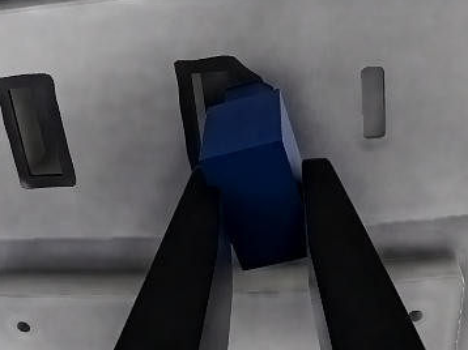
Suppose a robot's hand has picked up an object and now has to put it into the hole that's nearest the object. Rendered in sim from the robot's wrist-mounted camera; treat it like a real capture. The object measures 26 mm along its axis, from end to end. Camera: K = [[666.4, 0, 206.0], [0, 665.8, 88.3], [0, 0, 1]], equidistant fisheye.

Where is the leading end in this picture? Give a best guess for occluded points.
[261, 122]

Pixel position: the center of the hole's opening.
[223, 118]

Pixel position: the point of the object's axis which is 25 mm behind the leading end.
[261, 204]

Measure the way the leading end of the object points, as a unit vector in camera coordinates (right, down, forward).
[0.07, -0.43, 0.90]

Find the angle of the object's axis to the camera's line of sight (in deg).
29°

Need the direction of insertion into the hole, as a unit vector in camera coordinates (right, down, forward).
[0.10, -0.38, 0.92]

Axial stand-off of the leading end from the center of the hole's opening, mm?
2.5 mm

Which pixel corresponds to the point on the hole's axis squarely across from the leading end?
[222, 124]

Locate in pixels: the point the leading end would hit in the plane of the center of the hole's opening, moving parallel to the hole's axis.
[262, 117]

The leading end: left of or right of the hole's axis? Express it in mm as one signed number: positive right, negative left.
6.9

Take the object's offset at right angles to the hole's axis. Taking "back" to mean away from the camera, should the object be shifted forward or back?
back

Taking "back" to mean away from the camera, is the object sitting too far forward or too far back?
too far forward

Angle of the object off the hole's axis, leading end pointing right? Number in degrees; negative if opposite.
-2

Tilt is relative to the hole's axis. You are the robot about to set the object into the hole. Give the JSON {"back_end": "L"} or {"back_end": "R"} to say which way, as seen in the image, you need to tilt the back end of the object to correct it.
{"back_end": "L"}

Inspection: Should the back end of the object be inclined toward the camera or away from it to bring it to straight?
The back end should be inclined 3° toward the camera.
